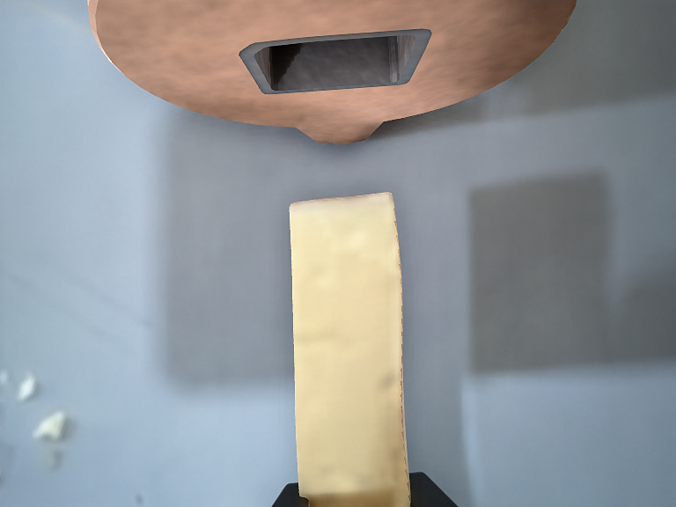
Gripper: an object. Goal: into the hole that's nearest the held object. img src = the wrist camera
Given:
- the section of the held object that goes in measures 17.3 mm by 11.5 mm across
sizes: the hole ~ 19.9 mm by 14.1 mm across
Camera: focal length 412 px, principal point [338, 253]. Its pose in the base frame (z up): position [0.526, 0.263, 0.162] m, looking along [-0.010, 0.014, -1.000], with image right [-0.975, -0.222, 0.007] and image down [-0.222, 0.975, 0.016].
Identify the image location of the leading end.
[343, 196]
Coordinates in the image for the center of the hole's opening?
[335, 66]
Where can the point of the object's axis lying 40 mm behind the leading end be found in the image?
[361, 445]
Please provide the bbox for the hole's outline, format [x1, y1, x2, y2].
[254, 35, 414, 90]
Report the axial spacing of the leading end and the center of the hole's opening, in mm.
16 mm
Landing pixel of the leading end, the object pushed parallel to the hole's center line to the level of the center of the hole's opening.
[337, 94]
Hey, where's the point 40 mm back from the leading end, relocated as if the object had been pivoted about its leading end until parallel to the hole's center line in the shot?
[358, 445]
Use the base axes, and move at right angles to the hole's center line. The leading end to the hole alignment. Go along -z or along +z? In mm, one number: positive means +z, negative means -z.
10
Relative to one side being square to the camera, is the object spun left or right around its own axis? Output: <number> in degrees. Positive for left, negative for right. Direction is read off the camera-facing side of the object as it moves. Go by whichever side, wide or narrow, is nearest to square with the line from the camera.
8
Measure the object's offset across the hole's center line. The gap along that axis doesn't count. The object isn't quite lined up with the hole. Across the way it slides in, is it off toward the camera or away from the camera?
away
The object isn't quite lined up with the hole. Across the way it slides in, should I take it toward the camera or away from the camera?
toward
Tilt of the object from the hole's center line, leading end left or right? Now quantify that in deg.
Left, 1°
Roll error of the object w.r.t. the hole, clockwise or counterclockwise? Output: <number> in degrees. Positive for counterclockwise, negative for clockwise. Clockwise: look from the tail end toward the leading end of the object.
8
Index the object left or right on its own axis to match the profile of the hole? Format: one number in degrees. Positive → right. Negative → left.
8
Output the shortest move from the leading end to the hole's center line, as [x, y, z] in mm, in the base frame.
[0.4, 0.1, 10.1]
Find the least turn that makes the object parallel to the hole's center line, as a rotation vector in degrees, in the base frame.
[0, 0, -1]
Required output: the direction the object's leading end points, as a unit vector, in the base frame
[0.29, -0.96, 0.00]
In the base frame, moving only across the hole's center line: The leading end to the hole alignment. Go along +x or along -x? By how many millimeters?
0 mm
